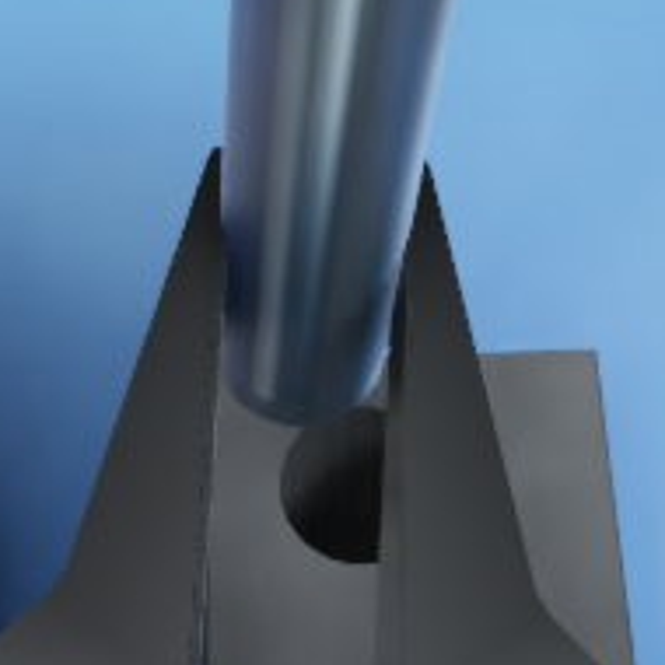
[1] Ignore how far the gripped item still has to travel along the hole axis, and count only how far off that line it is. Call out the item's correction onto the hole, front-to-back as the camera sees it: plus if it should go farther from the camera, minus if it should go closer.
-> +1 mm
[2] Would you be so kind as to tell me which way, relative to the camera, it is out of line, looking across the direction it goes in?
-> Toward the camera
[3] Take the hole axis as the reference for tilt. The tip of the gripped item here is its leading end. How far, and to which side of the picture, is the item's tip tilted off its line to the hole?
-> 4° to the left
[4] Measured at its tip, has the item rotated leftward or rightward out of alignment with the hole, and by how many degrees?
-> Leftward, 4°
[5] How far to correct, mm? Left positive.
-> -4 mm
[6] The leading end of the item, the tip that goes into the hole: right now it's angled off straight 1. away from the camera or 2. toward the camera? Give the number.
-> 1
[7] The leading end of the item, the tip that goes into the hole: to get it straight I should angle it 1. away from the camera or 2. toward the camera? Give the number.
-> 2
